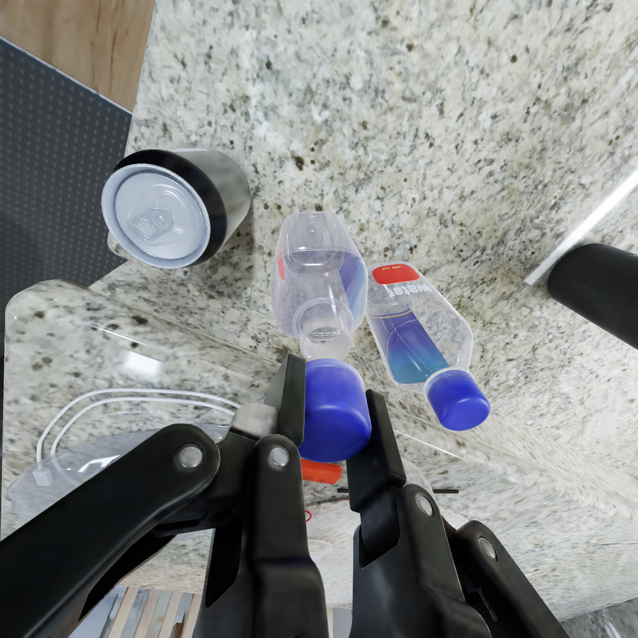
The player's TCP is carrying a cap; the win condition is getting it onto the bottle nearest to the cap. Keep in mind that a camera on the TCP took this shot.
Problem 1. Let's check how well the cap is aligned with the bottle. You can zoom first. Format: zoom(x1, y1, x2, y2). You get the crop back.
zoom(220, 260, 420, 460)
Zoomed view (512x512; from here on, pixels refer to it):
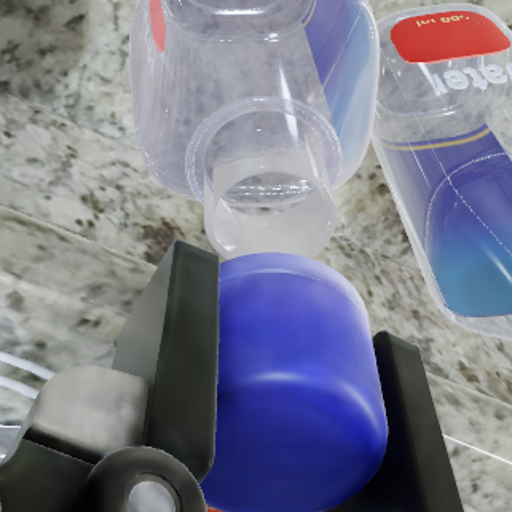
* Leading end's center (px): [270, 329]
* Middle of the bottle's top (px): [270, 220]
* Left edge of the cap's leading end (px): [173, 337]
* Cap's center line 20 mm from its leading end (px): [274, 435]
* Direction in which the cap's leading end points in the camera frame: [-0.01, -0.48, 0.88]
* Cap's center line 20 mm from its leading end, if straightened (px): [281, 440]
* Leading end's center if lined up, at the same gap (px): [284, 326]
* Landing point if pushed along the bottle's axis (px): [259, 223]
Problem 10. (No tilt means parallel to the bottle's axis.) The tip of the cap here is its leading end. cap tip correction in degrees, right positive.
-3
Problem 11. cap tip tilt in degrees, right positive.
3
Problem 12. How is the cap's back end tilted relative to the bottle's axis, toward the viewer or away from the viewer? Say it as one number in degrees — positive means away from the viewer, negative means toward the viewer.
-3
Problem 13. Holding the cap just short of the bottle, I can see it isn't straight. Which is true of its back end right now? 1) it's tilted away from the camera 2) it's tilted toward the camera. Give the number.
2
